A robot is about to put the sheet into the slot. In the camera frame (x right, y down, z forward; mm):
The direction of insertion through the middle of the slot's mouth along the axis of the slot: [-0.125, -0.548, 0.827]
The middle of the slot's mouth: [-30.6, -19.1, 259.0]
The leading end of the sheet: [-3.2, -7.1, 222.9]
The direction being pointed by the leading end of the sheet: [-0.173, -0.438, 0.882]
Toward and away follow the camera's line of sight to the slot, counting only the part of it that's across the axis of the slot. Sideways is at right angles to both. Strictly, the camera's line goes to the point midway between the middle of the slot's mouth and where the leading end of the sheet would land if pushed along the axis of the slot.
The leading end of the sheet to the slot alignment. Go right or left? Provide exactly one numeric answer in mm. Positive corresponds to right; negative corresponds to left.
-23

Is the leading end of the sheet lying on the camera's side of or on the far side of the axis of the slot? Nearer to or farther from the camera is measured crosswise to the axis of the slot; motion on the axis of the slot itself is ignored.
Camera's side

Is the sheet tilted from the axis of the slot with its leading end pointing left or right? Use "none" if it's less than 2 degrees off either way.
Left

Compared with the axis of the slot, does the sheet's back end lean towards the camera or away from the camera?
Towards
